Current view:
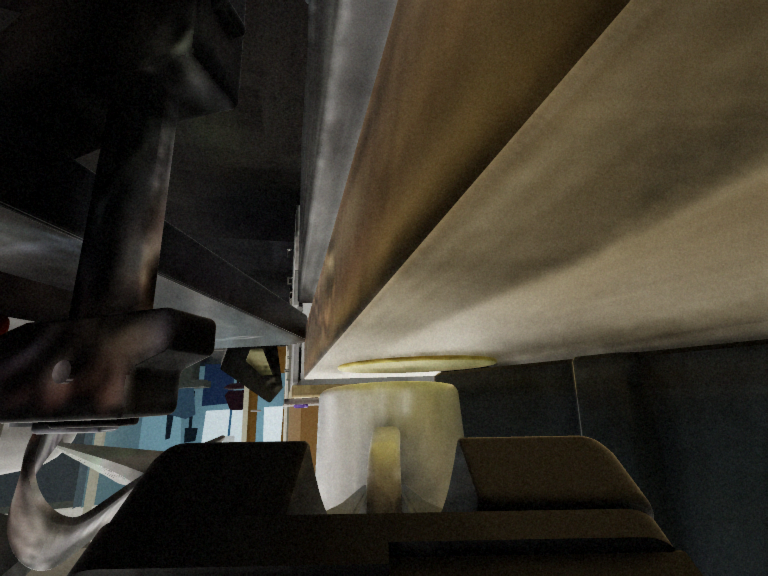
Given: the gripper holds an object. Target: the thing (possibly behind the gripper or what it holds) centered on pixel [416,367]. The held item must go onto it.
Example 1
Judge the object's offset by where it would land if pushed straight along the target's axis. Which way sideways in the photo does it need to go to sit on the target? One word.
right
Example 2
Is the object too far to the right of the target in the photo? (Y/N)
N
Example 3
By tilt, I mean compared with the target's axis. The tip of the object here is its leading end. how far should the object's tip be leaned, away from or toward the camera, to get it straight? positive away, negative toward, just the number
-4°
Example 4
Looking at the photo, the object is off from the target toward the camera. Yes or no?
No
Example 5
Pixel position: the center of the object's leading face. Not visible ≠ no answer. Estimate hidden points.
[388, 388]
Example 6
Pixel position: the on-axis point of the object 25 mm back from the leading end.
[390, 438]
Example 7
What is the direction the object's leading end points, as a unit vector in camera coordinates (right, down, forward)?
[-0.04, -0.93, 0.36]
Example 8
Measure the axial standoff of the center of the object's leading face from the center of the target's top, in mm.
8.3
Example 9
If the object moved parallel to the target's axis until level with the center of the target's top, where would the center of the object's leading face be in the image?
[387, 373]
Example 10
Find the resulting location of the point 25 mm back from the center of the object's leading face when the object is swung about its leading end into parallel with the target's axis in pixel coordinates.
[390, 438]
